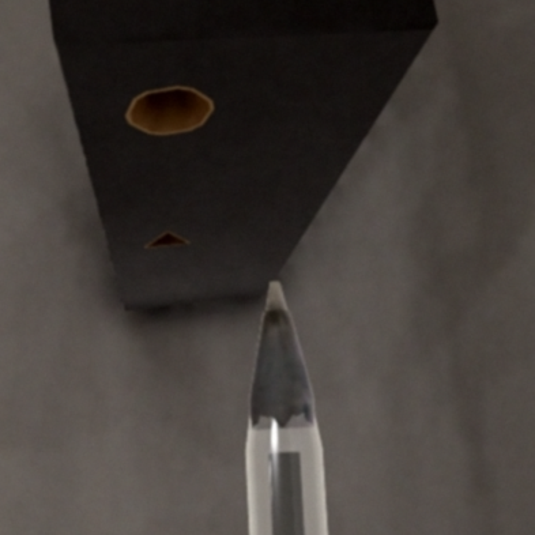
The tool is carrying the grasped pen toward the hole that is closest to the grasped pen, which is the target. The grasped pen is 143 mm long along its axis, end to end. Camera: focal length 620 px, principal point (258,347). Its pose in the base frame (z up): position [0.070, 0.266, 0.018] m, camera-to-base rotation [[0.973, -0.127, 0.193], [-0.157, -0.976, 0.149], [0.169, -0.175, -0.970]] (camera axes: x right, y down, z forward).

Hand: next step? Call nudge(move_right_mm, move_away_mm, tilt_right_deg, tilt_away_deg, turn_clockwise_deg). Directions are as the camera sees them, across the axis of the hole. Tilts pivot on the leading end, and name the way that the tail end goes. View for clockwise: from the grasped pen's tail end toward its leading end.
nudge(-8.4, 3.4, 6, -1, 0)

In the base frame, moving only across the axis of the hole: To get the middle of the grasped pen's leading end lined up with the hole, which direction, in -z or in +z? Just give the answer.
-z

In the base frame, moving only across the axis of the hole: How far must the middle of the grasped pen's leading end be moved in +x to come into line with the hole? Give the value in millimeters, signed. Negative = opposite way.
-8

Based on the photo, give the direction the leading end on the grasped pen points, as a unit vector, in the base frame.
[0.10, 0.99, 0.04]

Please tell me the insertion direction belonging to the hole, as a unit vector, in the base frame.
[0.00, 1.00, 0.00]

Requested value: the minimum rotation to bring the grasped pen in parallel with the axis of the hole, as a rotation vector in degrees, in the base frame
[-2, 0, 6]
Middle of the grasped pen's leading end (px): (274,282)
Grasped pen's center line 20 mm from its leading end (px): (285,478)
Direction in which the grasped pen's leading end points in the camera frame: [-0.05, -0.99, 0.13]
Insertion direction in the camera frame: [-0.16, -0.98, 0.15]
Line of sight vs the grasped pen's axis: 77 deg

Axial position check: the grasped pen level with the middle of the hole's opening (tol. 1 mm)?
No
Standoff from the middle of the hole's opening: 22 mm
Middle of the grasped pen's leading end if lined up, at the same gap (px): (198,301)
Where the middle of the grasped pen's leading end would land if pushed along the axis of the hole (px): (241,84)
